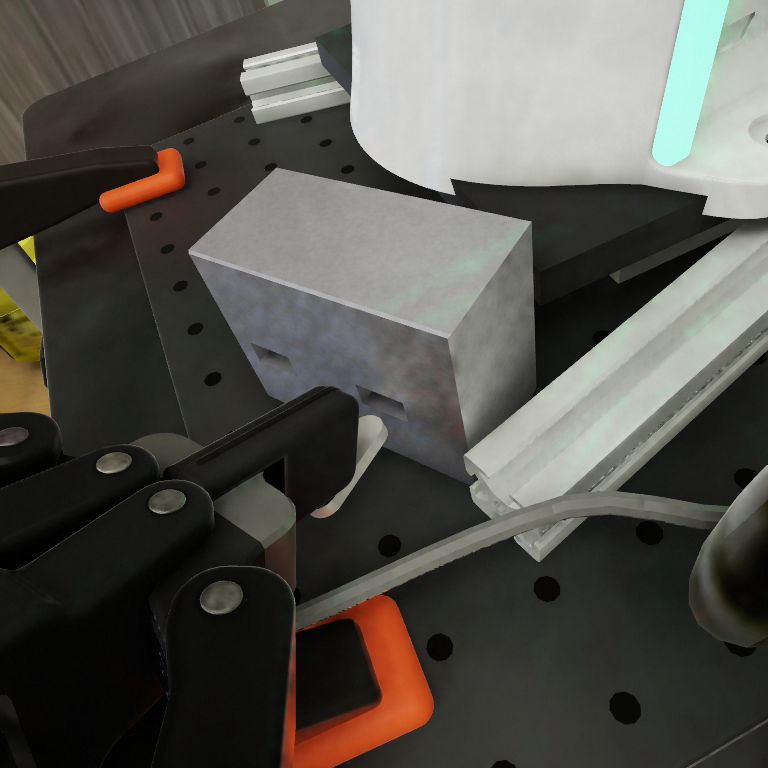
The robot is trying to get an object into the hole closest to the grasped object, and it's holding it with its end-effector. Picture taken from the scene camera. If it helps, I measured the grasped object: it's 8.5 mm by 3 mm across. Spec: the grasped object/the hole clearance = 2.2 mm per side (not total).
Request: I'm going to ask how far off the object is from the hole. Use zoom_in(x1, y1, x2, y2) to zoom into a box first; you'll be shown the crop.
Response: zoom_in(310, 340, 450, 480)
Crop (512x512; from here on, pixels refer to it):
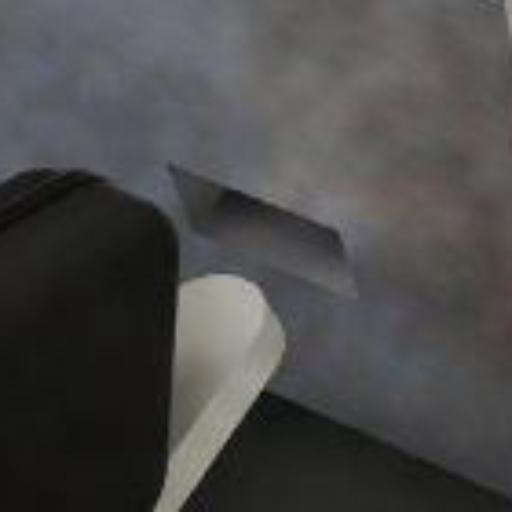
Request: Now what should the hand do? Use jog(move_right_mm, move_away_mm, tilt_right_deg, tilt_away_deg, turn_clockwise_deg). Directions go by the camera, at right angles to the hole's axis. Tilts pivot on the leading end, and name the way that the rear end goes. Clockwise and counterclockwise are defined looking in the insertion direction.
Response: jog(-1.3, 1.6, 0, 3, 15)
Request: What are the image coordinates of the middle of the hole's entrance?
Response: (262, 231)
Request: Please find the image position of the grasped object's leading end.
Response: (245, 293)
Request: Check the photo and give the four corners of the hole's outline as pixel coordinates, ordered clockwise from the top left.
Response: (165, 161), (338, 230), (360, 301), (192, 232)
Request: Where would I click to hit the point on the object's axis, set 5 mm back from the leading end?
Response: (201, 354)
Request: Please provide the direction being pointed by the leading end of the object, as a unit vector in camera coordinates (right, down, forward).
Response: [0.52, -0.71, 0.49]
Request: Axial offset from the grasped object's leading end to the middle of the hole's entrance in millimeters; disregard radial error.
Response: 4.7 mm
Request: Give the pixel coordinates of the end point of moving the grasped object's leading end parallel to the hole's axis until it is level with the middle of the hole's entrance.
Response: (286, 235)
